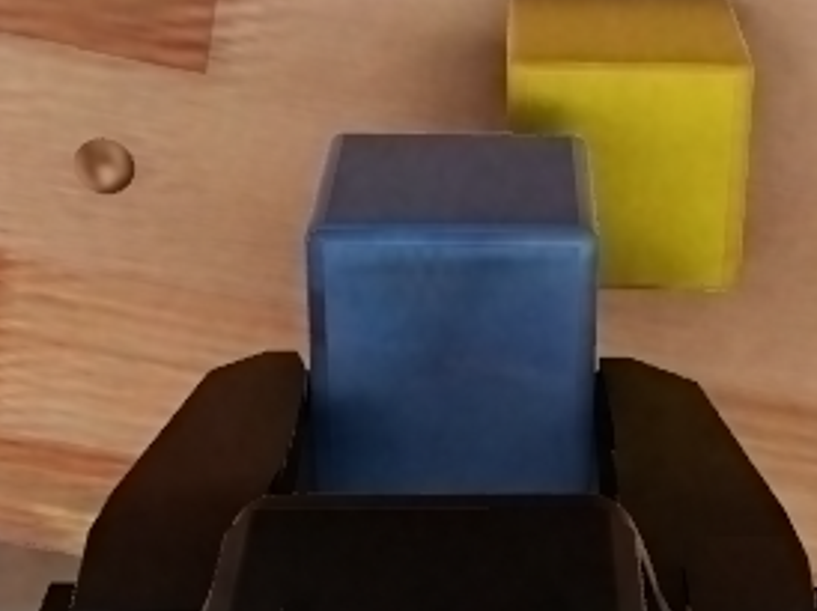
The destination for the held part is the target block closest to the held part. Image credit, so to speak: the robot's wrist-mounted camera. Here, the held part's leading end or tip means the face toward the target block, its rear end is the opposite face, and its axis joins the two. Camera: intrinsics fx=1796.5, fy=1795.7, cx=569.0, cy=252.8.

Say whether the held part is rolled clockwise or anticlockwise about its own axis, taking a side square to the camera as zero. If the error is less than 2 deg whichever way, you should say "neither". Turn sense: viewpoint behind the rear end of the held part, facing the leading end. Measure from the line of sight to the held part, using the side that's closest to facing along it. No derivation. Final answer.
anticlockwise
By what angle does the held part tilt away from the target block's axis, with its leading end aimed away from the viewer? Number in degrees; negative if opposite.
0.3
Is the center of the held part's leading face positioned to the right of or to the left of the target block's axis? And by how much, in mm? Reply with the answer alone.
21.0 mm left
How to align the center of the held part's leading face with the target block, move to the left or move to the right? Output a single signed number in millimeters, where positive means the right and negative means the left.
21.0
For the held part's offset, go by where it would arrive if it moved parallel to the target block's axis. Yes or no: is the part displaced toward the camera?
No
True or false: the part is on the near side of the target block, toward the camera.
False
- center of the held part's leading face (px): [459, 365]
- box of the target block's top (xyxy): [506, 60, 756, 296]
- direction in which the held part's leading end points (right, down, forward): [-0.03, -0.42, 0.91]
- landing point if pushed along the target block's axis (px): [462, 319]
